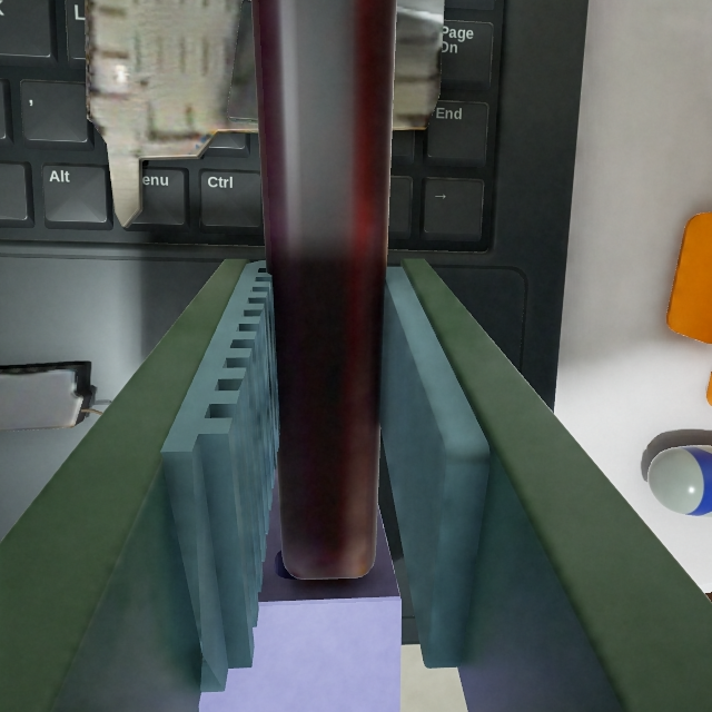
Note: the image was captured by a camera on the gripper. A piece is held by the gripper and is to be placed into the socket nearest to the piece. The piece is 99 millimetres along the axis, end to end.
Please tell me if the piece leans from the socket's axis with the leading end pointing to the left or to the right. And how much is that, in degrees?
0°

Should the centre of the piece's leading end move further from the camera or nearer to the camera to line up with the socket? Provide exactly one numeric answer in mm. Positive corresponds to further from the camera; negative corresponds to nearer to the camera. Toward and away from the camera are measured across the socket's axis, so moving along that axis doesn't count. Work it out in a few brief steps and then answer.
Leading end at (329, 565), socket at (320, 560)
Gap along the axis ≈ 2.0 mm
Pushed straight in, it lands at (329, 575)
Its miss has a component of 15.5 px nearer to the camera
Scale that way ≈ 3.01 px/mm
Offset = 15.5 / 3.01 = 5.1 mm
Final answer: 5.1

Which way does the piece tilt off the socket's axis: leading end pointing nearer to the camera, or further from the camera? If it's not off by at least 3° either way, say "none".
Further

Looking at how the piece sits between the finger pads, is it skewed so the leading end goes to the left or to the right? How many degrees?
0°

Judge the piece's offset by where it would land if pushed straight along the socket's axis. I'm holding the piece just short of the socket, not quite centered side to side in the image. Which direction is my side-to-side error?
Rightward.

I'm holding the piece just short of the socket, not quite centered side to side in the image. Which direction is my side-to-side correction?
Leftward.
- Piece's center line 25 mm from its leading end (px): (328, 446)
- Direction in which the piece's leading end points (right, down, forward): [-0.01, 0.91, 0.41]
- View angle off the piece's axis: 44°
